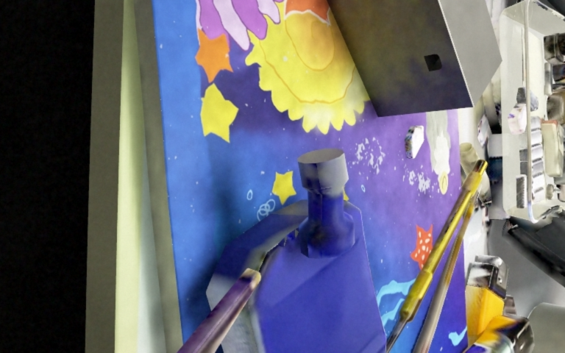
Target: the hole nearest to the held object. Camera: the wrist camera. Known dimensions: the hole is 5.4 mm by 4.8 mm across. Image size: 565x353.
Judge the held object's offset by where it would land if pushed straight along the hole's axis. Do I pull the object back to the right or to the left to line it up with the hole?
right

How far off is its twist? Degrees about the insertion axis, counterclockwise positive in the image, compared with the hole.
-16

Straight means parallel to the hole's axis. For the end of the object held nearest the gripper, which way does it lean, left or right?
right

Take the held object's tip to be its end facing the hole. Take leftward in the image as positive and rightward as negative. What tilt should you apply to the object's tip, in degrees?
-2°

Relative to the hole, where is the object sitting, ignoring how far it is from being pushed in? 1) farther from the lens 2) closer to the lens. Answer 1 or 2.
1
